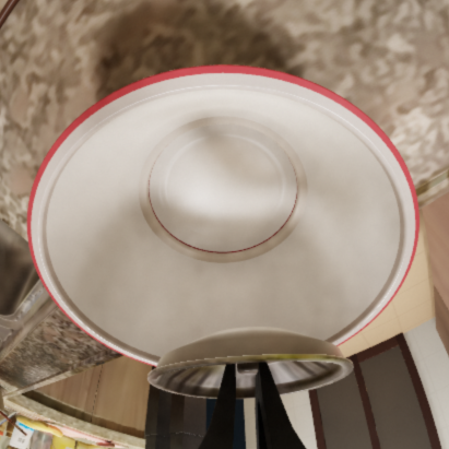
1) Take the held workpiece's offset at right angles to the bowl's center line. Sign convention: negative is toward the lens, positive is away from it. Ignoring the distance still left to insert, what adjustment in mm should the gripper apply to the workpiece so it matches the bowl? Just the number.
-26.6
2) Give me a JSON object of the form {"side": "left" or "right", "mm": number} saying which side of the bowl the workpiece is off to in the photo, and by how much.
{"side": "right", "mm": 9.1}
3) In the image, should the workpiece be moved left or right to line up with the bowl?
Left
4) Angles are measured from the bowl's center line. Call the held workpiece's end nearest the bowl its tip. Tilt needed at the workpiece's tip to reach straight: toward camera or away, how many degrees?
Away, 10.0°
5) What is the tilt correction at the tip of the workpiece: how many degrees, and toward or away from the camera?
10.0° away from the camera
